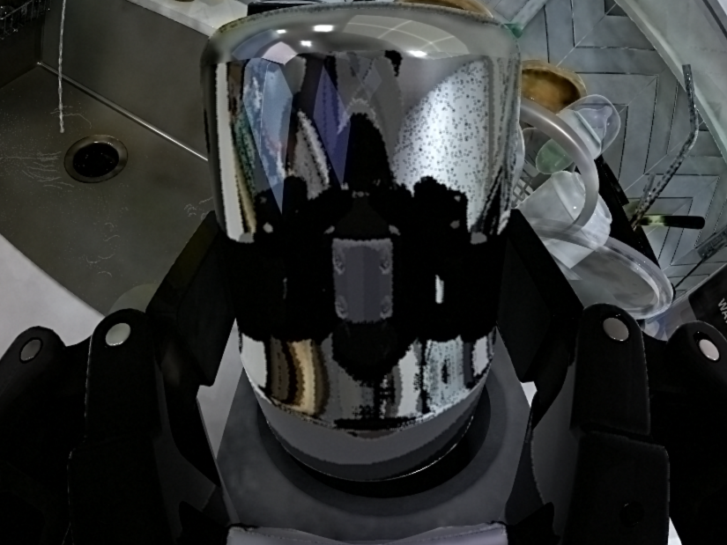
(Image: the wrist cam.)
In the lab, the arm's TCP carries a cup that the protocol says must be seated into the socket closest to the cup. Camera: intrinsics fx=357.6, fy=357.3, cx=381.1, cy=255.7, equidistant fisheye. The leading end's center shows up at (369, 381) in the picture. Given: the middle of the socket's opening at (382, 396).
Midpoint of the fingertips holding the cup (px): (365, 227)
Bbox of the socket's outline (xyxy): [272, 325, 490, 498]
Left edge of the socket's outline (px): (274, 391)
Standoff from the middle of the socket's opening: 7 mm
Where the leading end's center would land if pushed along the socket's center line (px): (369, 394)
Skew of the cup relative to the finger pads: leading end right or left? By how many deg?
0°
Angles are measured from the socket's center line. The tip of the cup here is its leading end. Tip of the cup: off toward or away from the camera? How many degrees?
Away, 3°
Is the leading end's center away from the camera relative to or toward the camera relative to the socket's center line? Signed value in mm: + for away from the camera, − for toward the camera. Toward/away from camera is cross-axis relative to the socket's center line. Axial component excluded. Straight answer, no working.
1
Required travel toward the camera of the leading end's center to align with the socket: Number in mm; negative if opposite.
1
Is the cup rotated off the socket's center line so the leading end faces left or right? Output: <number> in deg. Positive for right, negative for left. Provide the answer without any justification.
1
